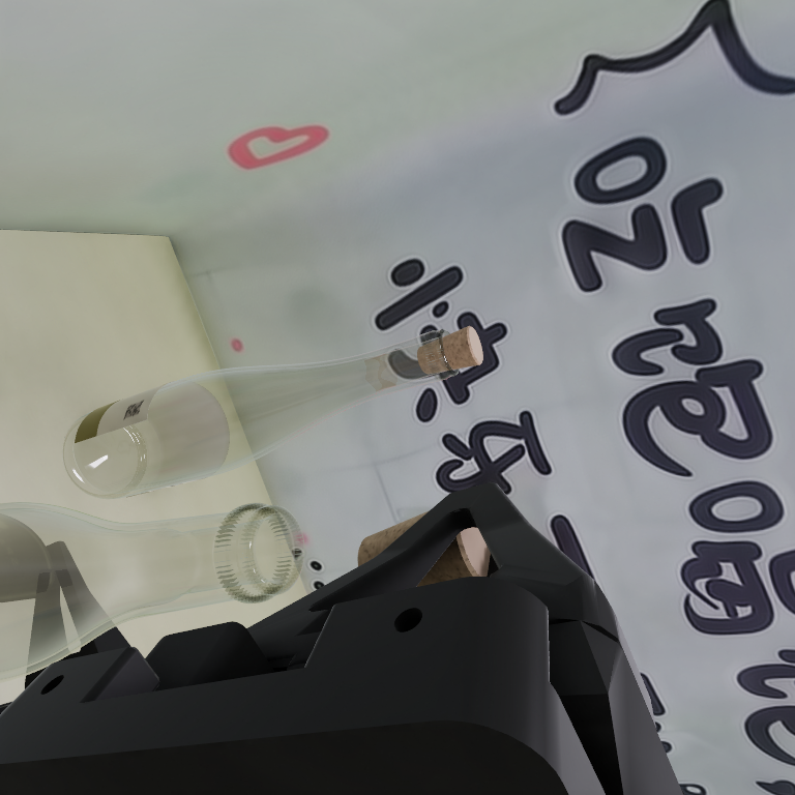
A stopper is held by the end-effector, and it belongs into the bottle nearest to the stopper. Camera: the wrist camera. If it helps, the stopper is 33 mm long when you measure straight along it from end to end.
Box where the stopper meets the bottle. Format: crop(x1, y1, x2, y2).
crop(150, 405, 540, 795)
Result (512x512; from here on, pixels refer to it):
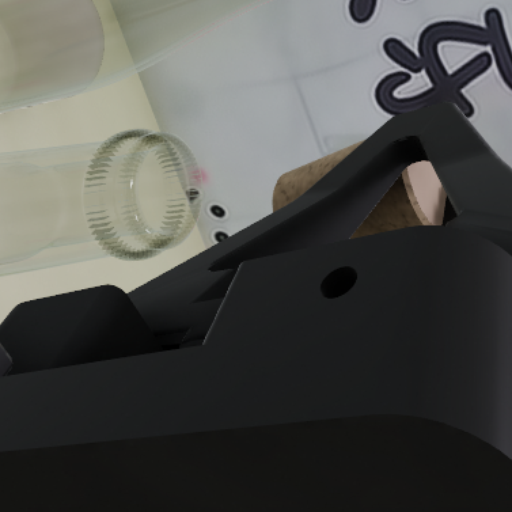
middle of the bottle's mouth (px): [170, 188]
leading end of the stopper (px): [291, 211]
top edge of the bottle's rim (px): [167, 142]
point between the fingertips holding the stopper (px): [441, 150]
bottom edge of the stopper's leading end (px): [300, 250]
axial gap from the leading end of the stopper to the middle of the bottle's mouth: 33.9 mm
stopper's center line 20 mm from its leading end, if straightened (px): [373, 201]
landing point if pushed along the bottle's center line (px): [172, 225]

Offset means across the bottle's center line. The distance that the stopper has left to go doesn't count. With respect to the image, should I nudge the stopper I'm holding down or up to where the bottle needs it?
up

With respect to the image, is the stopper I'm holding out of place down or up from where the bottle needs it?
down

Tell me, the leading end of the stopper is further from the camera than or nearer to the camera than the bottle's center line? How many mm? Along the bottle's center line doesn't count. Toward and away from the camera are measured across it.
0.1 mm nearer

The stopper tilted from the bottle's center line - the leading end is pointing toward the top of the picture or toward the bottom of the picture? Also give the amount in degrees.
7° down

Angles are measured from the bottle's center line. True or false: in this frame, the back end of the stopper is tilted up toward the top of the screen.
True
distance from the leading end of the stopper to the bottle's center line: 8.9 mm
